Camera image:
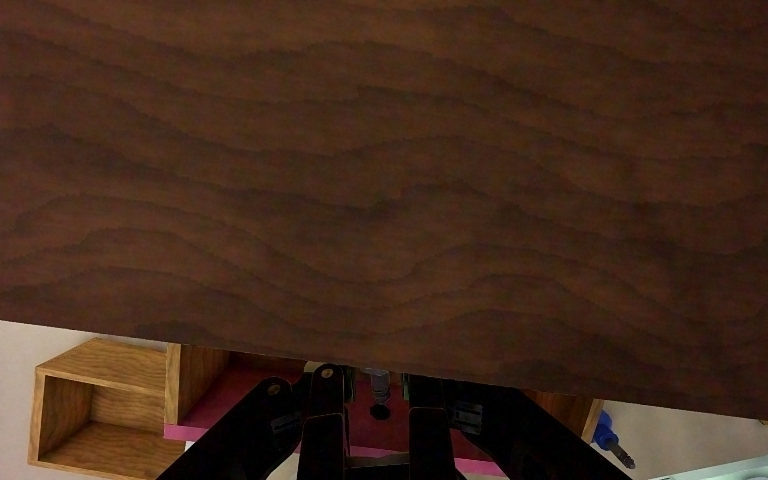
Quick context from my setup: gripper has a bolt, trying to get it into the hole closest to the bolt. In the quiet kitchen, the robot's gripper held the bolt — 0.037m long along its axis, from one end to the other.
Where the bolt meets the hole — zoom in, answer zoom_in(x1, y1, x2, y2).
zoom_in(320, 350, 430, 460)
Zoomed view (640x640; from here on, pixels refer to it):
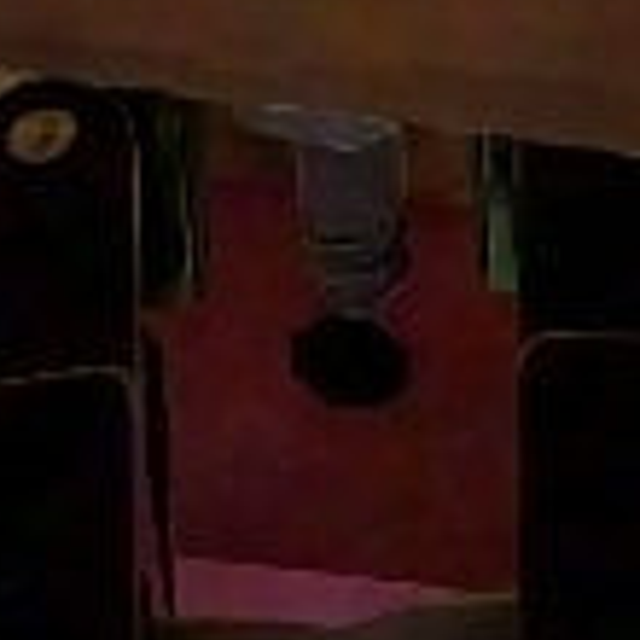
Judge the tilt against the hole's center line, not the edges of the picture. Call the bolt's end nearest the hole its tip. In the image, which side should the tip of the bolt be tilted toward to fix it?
Left
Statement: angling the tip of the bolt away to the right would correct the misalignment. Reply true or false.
false
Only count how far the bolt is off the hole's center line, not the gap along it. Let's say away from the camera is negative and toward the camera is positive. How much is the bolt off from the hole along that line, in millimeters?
+4.2 mm
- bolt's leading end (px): (360, 302)
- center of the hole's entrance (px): (351, 354)
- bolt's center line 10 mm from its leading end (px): (353, 206)
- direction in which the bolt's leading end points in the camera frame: [0.06, 0.98, 0.18]
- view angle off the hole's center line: 49.8 deg
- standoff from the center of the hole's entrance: 9.1 mm
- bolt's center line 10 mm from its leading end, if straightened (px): (378, 206)
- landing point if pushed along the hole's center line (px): (345, 387)
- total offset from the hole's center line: 4.2 mm
